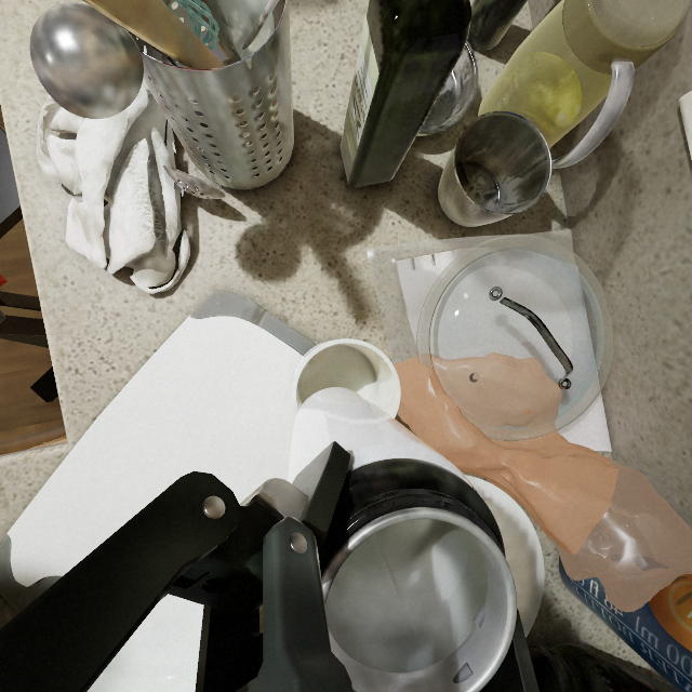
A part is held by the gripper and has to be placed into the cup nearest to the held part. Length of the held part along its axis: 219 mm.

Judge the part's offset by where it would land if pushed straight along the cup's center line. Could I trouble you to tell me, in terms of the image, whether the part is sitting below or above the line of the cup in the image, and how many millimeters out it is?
Below, 28.5 mm

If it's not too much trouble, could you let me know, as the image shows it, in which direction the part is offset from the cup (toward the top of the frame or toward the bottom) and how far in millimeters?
Toward the bottom of the frame, 28.5 mm

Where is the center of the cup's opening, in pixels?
(347, 393)

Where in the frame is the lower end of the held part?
(335, 428)

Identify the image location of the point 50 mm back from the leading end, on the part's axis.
(342, 444)

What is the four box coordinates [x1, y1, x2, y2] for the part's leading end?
[293, 387, 376, 470]

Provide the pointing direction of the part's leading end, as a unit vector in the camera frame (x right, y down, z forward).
[-0.13, 0.00, 0.99]

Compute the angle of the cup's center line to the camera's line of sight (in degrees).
9.8°

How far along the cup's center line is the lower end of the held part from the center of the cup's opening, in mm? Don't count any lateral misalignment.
Can't tell exactly from nearly end-on: probably 0 to 8 mm. A side view would settle it.

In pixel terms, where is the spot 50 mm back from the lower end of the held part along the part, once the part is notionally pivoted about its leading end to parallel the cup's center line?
(342, 443)

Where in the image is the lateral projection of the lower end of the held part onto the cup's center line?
(347, 394)

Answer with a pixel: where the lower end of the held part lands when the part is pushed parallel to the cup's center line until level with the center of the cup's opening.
(335, 427)

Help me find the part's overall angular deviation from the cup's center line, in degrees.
0.7°
